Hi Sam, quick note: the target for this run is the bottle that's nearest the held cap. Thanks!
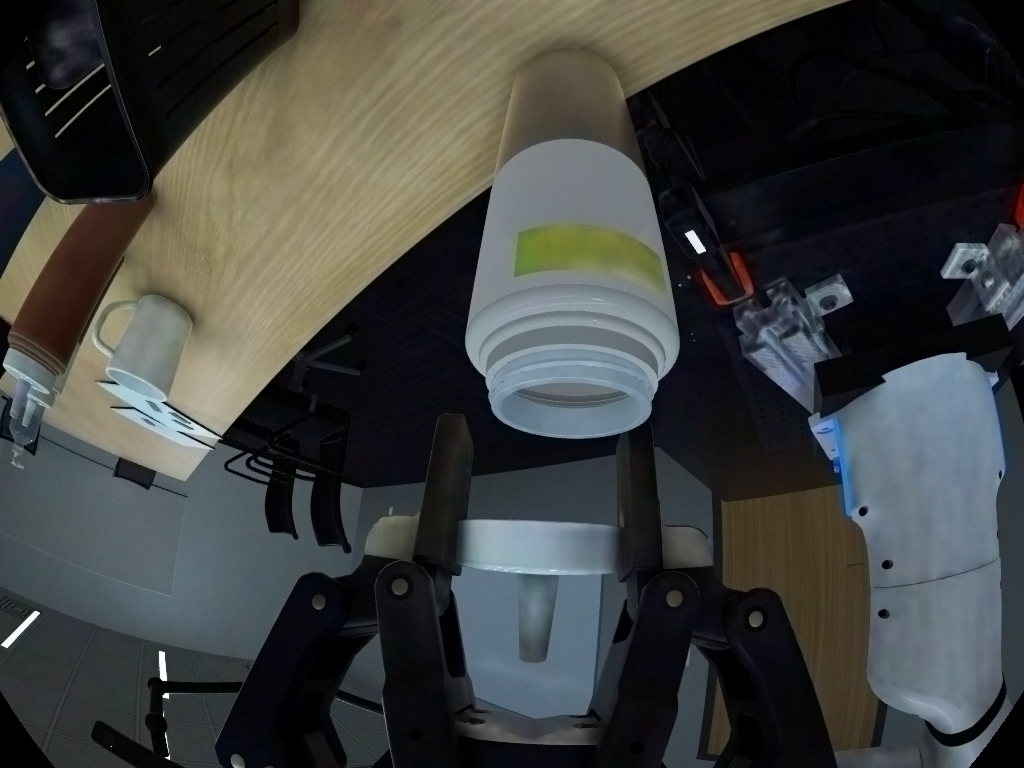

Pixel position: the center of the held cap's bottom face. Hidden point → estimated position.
(540, 526)

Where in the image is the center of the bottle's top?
(571, 414)

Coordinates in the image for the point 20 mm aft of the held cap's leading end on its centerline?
(536, 607)

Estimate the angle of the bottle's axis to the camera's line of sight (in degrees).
68

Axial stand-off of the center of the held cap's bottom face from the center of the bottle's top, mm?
21.7 mm

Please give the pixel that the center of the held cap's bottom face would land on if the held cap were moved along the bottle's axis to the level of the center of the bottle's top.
(545, 442)

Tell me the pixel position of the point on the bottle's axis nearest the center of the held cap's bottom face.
(567, 517)

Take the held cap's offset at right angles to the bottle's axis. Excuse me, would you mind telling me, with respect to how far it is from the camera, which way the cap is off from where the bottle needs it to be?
Too far from the camera

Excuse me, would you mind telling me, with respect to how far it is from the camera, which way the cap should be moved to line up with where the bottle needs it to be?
Nearer the camera

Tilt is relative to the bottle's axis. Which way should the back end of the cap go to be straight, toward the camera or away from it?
Toward the camera, by 2°.

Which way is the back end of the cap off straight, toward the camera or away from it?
Away from the camera, by 2°.

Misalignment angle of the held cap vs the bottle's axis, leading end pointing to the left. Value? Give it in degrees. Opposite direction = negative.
1
